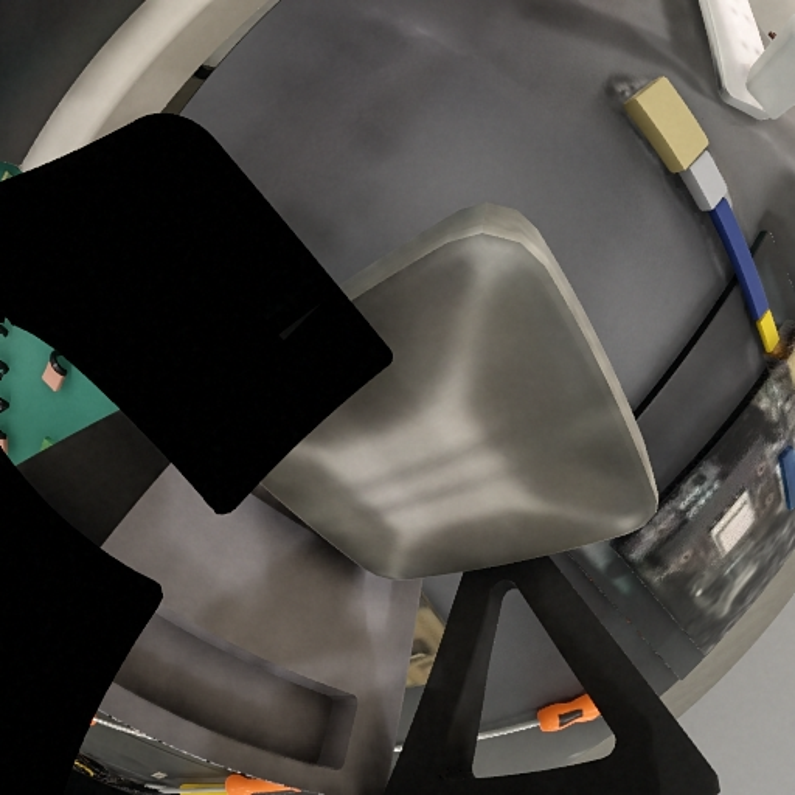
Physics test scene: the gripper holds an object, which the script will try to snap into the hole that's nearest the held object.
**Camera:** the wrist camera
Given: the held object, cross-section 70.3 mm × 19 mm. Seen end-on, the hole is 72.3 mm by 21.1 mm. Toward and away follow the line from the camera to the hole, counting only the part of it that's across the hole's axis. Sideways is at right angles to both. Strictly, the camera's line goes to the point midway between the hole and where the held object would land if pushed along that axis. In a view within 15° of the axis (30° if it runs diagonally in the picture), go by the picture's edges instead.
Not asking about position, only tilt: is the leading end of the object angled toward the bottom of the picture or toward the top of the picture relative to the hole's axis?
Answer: Up

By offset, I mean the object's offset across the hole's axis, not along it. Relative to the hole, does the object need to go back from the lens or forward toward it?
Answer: Back from the lens, 6.6 mm.

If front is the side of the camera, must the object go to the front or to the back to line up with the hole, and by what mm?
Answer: To the back, 6.6 mm.

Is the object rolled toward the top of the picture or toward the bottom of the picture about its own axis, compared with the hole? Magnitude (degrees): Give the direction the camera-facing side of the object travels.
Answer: 0 degrees

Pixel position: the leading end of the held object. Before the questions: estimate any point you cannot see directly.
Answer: (306, 487)

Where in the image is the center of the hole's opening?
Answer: (295, 486)

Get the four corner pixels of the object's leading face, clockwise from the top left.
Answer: (237, 377), (388, 525), (372, 578), (197, 428)

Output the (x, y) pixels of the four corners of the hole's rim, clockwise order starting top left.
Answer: (209, 390), (397, 520), (386, 575), (171, 436)

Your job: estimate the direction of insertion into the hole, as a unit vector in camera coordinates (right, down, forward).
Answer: [-0.63, 0.57, 0.53]

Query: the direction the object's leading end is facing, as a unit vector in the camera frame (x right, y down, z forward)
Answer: [-0.78, 0.36, 0.52]

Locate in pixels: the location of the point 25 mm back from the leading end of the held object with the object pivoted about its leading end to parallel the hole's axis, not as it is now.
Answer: (363, 437)

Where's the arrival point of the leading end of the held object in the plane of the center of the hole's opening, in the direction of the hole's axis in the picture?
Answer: (287, 504)
